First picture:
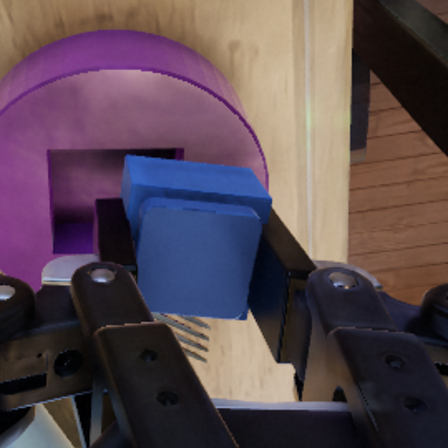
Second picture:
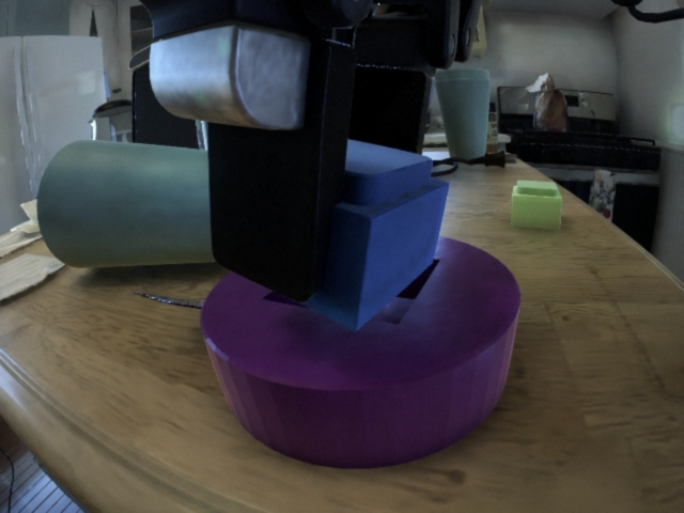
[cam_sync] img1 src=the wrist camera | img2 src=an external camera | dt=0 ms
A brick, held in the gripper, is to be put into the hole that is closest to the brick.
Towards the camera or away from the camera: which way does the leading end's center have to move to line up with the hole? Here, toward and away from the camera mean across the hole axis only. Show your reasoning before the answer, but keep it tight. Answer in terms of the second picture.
The second picture: leading end at [334, 263], hole at [357, 278]
The first picture: leading end at [178, 218], hole at [114, 204]
Let g be the gap along the axis, d the offset away from the second picture's camera, and s the offset to the right in the second picture
s ≈ -4.9 mm
In the second picture it looks 3.6 mm out along the axis: 0.91 g + 0.42 d + 0.01 s = 3.6
In the first picture it looks 16.1 mm across the axis (right is positive): -0.9 d - 0.43 s = 16.1
Solving: g = 11.2 mm, d = -15.5 mm
So: away
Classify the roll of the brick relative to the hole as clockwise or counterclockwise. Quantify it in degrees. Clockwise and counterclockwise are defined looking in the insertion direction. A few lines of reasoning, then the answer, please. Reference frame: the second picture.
Across its leading end, its midline runs from [279, 239] to [402, 291]
Matched to the hole, that would run from [274, 242] to [406, 287]
So it's rolled about 8° clockwise
So: clockwise, 8 deg
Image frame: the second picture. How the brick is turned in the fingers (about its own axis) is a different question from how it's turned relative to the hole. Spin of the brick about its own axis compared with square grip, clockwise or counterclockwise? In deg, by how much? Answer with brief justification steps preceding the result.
Across its leading end, its midline runs from [279, 239] to [402, 291]
Square in the fingers, that would run from [275, 241] to [405, 288]
So it's rolled about 5° clockwise
So: clockwise, 5 deg
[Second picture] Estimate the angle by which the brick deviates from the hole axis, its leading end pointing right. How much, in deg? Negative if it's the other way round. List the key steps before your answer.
Leading end at [334, 263]
10 mm back along its center line: [338, 219]
If it were straight, that would be at [329, 217]
The difference has a component of 9.2 px right
At about 4.99 px/mm, that's 9.2 / 4.99 = 1.8 mm
Its rear end leans asin(1.8 / 10) = 10° that way, so its leading end points left
So: -10
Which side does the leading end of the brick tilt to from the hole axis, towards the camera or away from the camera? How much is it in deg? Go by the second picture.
away, 7 deg
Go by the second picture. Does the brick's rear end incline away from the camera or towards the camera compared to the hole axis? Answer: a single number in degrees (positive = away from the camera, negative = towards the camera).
-7
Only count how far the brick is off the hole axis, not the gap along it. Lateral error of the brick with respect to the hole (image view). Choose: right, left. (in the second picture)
Left
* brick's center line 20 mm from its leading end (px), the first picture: [192, 256]
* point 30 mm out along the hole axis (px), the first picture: [120, 280]
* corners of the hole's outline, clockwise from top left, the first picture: [46, 149], [184, 147], [176, 253], [52, 254]
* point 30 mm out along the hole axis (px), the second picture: [346, 164]
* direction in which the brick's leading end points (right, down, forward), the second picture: [-0.09, 0.88, 0.46]
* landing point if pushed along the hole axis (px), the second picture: [340, 308]
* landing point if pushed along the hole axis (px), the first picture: [173, 193]
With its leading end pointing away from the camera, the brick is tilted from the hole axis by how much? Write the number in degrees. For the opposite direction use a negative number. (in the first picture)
12
